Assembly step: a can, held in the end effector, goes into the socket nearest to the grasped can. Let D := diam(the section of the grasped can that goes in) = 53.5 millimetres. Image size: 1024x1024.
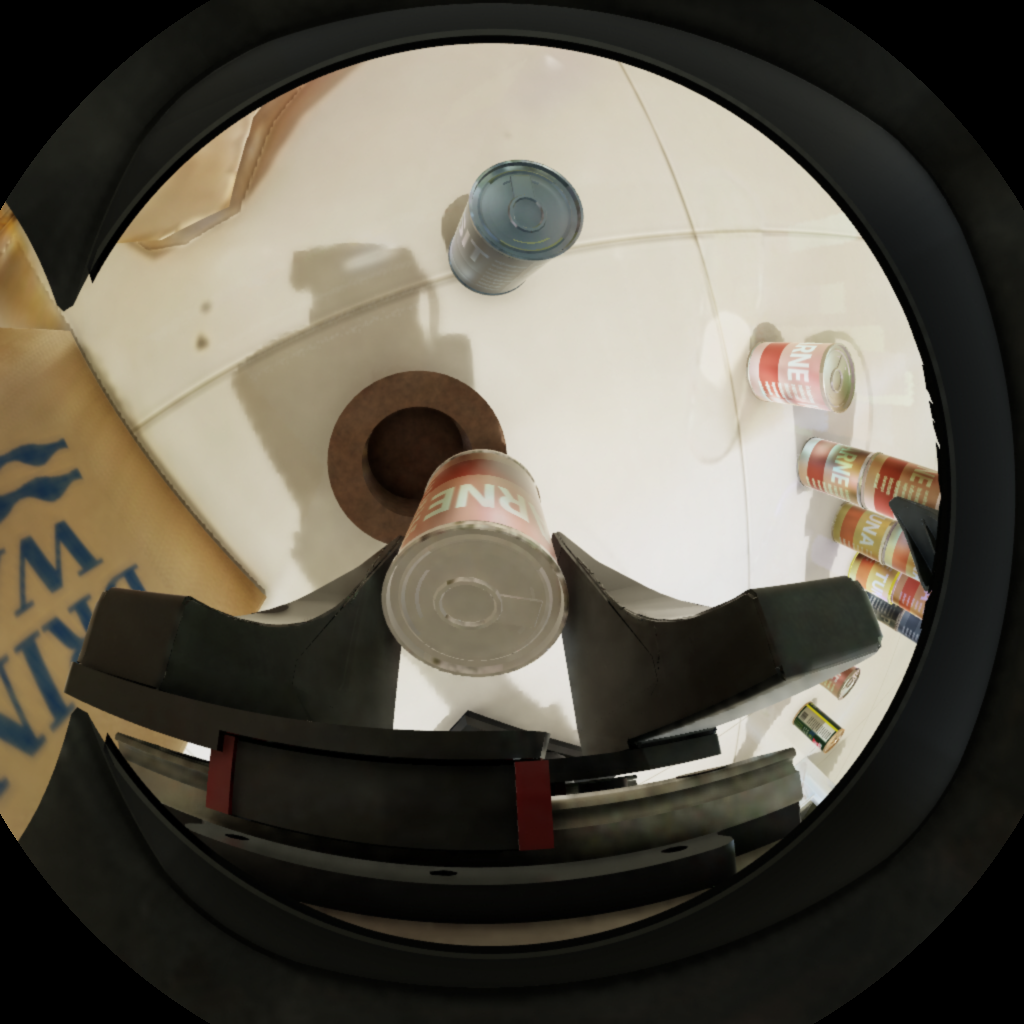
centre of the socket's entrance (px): (418, 463)
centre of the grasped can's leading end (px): (481, 506)
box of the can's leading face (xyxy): [423, 448, 540, 557]
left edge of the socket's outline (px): (362, 467)
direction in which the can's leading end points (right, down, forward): [-0.04, -0.38, 0.92]

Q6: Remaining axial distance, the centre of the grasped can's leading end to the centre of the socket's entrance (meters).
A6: Unclear when looking along the axis: roughly 0.0130 to 0.0350 m. A side view would help.
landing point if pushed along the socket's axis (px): (471, 490)
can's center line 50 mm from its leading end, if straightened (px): (509, 547)

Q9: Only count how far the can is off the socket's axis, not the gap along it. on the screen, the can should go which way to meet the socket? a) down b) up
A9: b

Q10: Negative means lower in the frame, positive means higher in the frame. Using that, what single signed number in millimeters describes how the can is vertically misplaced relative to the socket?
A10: -16.1 mm

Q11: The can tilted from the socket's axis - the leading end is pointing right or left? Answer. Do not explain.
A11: right

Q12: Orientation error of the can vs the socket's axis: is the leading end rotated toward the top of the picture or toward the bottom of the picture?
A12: up

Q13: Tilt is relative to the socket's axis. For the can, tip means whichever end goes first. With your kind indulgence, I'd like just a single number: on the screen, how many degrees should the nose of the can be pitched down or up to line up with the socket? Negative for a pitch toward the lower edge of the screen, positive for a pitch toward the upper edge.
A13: -4.2°

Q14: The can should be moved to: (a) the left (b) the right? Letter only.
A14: a

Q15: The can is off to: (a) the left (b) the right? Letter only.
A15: b
